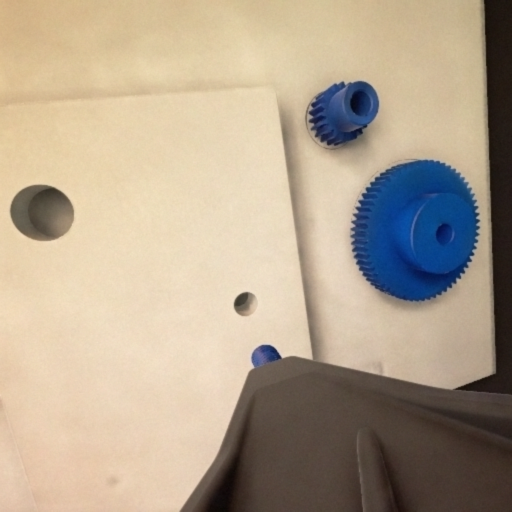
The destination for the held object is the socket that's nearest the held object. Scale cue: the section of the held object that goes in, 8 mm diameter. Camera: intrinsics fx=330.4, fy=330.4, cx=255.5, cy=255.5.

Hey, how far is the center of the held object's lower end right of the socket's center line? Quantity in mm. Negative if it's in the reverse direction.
-1.4

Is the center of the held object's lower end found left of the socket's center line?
yes

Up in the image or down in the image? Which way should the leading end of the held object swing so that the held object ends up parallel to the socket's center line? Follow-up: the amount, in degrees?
1° down

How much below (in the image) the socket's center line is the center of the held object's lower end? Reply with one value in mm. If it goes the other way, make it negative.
8.4

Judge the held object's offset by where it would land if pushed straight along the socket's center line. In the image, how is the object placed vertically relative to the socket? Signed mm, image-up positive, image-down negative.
-8.4 mm
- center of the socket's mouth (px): (246, 304)
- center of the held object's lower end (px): (264, 356)
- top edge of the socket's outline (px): (246, 292)
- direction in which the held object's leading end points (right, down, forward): [-0.24, -0.15, 0.96]
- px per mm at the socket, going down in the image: 2.6
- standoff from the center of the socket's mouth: 26.4 mm
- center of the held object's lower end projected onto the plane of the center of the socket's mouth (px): (242, 326)
